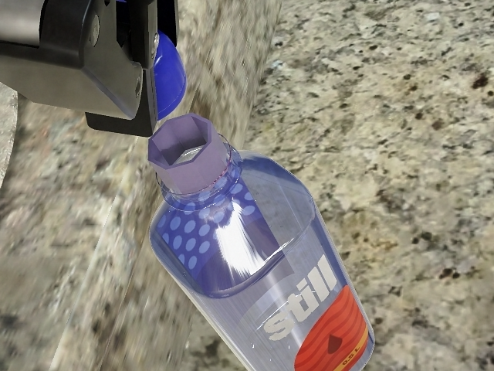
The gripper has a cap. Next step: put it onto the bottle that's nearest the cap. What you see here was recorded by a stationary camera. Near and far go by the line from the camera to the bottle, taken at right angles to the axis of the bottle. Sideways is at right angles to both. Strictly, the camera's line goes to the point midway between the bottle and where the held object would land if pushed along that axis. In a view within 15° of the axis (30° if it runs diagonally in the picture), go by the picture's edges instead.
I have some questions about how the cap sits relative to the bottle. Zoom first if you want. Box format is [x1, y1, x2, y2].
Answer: [70, 30, 260, 220]
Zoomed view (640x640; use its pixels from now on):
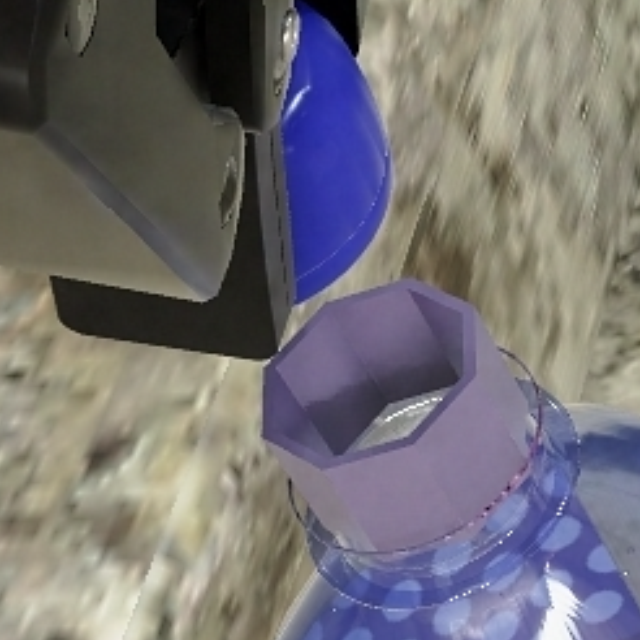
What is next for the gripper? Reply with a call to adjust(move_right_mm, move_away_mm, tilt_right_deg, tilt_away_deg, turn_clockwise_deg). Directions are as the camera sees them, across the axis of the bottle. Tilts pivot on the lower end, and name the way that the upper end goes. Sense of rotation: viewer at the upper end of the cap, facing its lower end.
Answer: adjust(1.3, -7.2, -4, 11, 0)
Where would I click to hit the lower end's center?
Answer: (249, 206)
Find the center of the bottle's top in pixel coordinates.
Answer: (367, 370)
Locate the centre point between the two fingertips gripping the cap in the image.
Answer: (218, 162)
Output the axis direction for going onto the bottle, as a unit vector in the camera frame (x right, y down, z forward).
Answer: [0.33, 0.59, 0.74]
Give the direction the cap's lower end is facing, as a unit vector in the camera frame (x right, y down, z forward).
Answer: [0.18, 0.50, 0.84]
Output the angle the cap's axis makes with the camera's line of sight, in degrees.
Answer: 42°
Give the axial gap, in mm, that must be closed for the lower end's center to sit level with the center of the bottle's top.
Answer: 21.2 mm
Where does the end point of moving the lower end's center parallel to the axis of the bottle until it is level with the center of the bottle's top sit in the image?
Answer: (333, 339)
